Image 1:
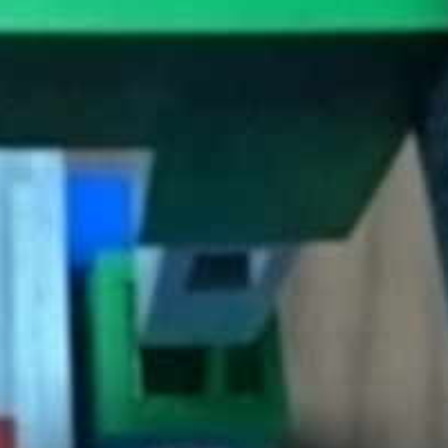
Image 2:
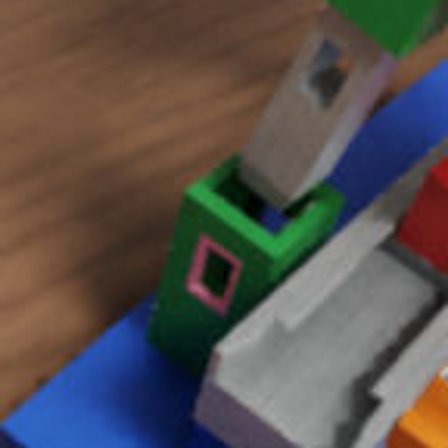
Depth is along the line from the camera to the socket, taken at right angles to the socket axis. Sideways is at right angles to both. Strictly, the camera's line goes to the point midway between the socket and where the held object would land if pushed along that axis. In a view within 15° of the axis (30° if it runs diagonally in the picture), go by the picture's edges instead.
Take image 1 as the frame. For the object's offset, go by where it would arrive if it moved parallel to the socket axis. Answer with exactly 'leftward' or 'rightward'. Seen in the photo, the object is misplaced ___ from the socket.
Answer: leftward
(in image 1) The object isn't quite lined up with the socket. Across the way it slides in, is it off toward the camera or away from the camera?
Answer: away
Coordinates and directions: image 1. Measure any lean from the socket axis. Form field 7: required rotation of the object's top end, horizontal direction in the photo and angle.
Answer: Right, 2°
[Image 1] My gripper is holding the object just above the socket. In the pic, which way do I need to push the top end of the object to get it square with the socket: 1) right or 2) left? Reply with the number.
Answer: 1
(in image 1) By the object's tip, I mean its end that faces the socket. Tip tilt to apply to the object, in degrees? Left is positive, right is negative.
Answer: +2°
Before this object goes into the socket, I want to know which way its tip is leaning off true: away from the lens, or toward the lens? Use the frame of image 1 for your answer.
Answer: Away from the lens
